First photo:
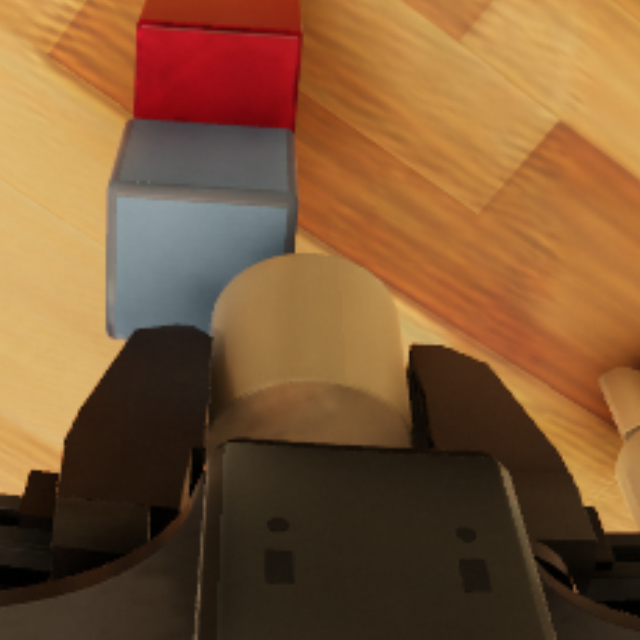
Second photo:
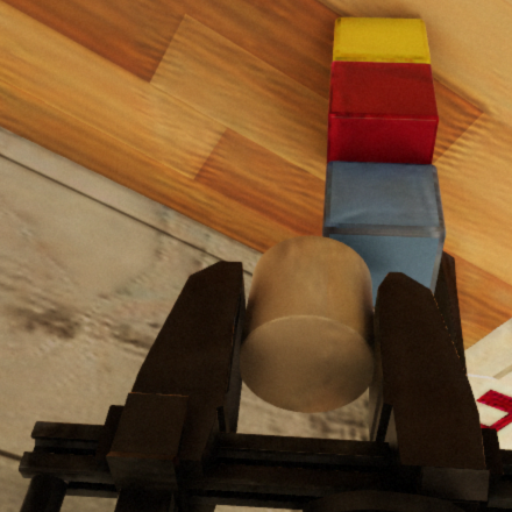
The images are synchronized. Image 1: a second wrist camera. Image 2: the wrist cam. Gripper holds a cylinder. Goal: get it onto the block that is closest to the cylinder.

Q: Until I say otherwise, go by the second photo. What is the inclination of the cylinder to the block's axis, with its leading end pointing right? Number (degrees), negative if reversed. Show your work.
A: Leading end at (312, 283)
20 mm back along its center line: (308, 339)
If it were straight, that would be at (307, 347)
The difference has a component of 1.0 px right
At about 4.48 px/mm, that's 1.0 / 4.48 = 0.2 mm
Its tail end leans asin(0.2 / 20) = 1° that way, so its leading end points left
=> -1

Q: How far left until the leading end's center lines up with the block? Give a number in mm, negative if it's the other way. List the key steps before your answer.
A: Leading end at (312, 283), block at (379, 272)
Gap along the axis ≈ 8.3 mm
Pushed straight on, it lands at (313, 260)
Its miss has a component of 66.5 px left
Scale that way ≈ 3.91 px/mm
Offset = 66.5 / 3.91 = 17.0 mm
=> -17.0

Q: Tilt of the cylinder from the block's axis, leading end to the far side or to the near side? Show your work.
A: If it were straight, the cylinder would be seen about 46° from end-on
It's seen about 39° from end-on
Its tail end leans 46 - 39 = 7° to the near side, so its leading end points to the far side
=> Far side

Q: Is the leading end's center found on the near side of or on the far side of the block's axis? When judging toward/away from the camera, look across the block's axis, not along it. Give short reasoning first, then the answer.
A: The second photo: leading end at (312, 283), block at (379, 272)
The first photo: leading end at (305, 326), block at (198, 273)
Let g be the gap along the axis, d the offset away from the second photo's camera, and s the offset to the right in the second photo
s ≈ -17.0 mm
In the second photo it looks 2.1 mm out along the axis: 0.71 g + 0.7 d + 0.05 s = 2.1
In the first photo it looks 6.6 mm out along the axis: 0.49 g - 0.87 d + 0.06 s = 6.6
Solving: g = 8.2 mm, d = -4.1 mm
=> Near side
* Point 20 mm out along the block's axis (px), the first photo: (192, 340)
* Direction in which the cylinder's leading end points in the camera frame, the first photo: [-0.06, -0.44, 0.90]
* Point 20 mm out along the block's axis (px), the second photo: (381, 332)
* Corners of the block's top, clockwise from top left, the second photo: (322, 228), (447, 232), (431, 312), (320, 308)
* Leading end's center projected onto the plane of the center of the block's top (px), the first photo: (303, 299)

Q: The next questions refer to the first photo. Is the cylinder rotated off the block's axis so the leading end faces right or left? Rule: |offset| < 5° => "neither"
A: neither

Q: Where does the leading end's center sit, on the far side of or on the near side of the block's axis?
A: Far side
